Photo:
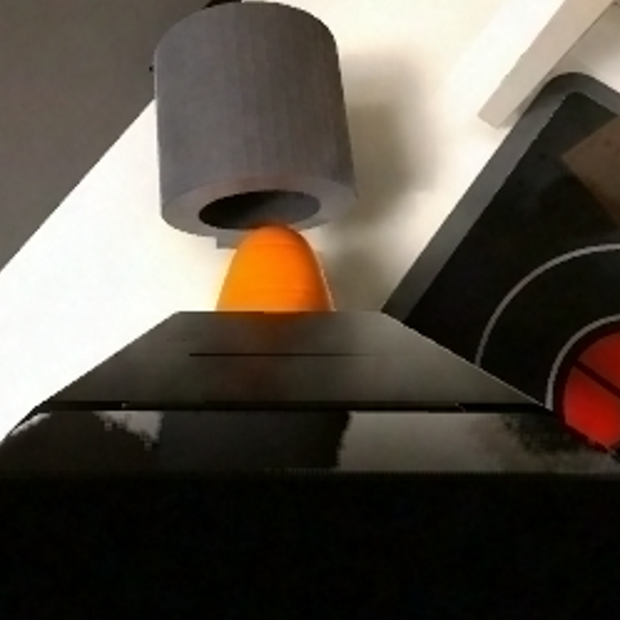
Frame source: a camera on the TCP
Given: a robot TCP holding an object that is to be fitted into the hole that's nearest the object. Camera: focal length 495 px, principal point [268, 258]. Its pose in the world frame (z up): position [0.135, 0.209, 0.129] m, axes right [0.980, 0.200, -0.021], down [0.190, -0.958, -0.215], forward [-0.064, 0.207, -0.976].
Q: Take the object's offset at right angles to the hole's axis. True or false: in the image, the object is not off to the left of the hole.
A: True

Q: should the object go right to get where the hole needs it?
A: no

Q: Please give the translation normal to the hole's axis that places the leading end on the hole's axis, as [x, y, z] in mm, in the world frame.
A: [-3.5, -1.1, -1.8]

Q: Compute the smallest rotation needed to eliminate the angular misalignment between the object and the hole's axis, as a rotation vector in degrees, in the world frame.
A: [0, 0, 6]

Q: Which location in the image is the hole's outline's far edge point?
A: [262, 229]

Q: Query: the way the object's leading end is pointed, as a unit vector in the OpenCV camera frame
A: [0.01, -0.98, 0.22]

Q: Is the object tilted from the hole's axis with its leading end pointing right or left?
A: right

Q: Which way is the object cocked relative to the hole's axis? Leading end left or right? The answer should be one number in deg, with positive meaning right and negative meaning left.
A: 6.1

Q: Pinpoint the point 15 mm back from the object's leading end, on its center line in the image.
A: [274, 284]

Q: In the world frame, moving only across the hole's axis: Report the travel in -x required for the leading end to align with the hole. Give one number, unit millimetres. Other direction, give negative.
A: 3.5

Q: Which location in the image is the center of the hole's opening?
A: [260, 212]

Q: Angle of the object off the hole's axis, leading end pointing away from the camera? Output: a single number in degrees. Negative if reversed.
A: 0.3

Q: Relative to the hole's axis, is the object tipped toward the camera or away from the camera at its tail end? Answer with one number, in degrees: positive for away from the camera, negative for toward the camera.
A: -0.3

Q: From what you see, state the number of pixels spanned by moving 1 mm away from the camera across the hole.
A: 1.2

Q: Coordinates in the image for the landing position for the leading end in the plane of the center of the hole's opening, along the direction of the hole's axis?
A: [273, 209]

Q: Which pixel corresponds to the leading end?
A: [275, 227]

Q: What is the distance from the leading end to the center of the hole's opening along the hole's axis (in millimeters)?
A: 4.9 mm
